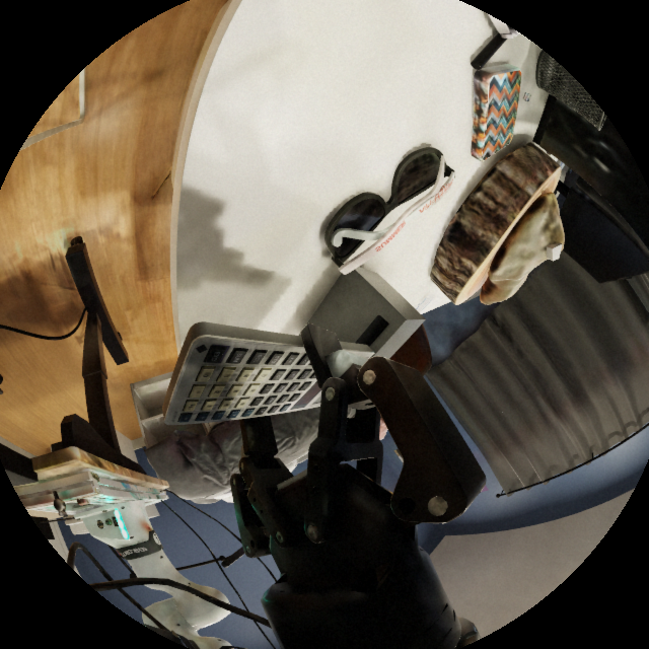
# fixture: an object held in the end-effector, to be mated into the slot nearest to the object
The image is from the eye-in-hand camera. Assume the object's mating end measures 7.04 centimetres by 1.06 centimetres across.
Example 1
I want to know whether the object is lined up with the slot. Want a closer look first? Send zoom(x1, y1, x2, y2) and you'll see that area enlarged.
zoom(110, 220, 460, 570)
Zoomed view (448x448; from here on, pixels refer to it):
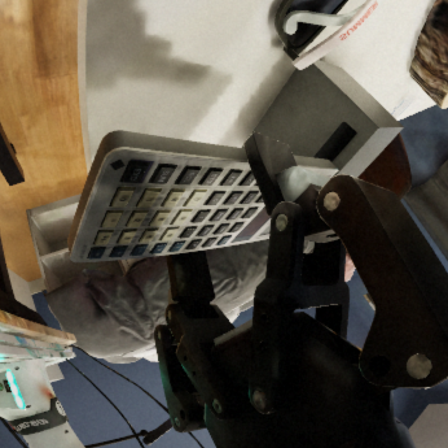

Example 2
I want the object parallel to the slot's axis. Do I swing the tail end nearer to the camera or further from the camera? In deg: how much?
further, 3.1°

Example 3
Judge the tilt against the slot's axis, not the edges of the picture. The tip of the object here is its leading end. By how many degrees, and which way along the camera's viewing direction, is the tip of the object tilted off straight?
3.1° away from the camera
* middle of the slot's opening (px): (319, 163)
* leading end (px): (297, 201)
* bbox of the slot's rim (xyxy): [285, 119, 357, 201]
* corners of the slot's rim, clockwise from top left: (344, 119), (357, 133), (295, 201), (285, 188)
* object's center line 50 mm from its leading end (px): (243, 205)
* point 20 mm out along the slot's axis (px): (303, 166)
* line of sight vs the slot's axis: 31.6°
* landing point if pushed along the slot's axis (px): (321, 193)
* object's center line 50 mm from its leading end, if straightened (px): (242, 220)
